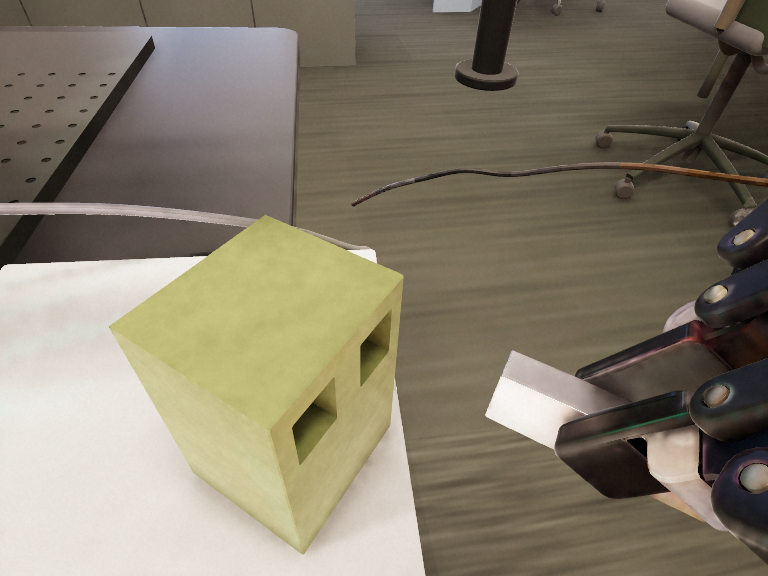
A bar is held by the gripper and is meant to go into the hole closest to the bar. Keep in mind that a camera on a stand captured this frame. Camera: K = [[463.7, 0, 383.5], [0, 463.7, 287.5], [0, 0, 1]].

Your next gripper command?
Swing the bar's rear end 3.3 degrees nearer to the camera, pivoting on its leading end. Turn it 11.3 degrees anticlockwise, as seen from its rear end. Shift the bar 7.0 mm toward the bottom of the picture and 7.2 mm nearer to the camera. Then slide it straight in.
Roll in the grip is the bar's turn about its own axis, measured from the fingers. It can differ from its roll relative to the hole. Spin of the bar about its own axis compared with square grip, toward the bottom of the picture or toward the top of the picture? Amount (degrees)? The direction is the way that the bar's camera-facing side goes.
10.7 degrees up
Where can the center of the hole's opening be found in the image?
(375, 348)
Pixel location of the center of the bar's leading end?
(497, 382)
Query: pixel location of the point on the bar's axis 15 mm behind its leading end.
(549, 406)
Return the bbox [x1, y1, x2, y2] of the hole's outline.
[360, 307, 392, 388]
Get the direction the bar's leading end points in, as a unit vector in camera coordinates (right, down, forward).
[-0.88, -0.38, 0.30]
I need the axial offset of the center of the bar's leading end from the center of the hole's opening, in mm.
35.1
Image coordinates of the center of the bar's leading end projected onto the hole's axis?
(485, 404)
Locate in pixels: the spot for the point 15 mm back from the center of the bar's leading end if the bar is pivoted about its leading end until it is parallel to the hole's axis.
(548, 407)
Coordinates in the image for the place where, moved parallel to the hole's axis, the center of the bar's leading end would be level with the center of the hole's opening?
(392, 331)
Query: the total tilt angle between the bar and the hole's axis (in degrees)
3.7
